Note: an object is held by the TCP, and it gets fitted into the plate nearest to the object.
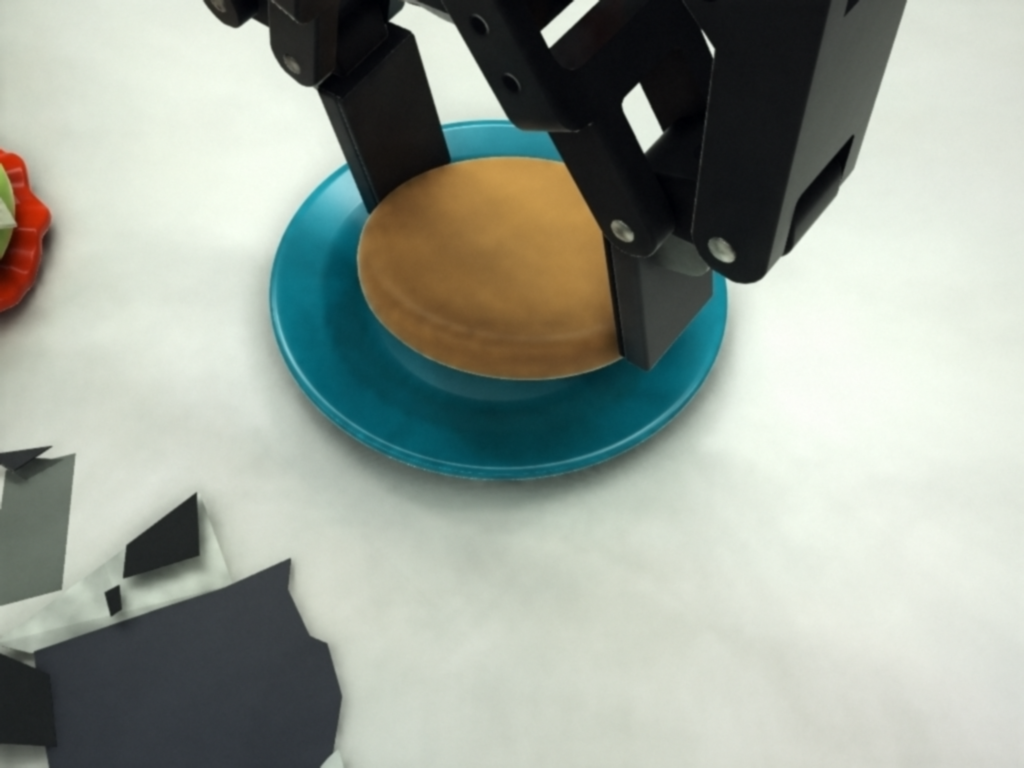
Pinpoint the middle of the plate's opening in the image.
(498,274)

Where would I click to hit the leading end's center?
(517,277)

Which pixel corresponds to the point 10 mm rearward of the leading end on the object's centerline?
(520,239)

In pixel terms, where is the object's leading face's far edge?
(520,190)

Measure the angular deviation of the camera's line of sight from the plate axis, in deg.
40°

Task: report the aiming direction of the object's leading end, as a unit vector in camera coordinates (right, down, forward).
[-0.05, 0.71, 0.70]

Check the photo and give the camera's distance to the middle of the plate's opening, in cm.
23.9 cm

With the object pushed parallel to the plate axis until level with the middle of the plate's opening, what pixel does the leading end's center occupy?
(516,304)

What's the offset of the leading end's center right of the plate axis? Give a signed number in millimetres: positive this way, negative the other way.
4.2

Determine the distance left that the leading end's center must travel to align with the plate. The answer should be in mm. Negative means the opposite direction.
4.2

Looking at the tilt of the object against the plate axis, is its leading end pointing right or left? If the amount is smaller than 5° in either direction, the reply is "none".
none

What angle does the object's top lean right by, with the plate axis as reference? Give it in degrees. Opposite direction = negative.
1

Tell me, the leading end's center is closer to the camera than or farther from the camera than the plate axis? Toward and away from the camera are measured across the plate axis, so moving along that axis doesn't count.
Closer

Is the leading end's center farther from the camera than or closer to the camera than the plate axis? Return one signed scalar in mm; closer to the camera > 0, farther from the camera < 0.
8.1

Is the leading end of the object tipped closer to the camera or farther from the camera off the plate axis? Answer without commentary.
Closer

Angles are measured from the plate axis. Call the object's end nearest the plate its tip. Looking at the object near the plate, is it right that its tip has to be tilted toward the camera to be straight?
No
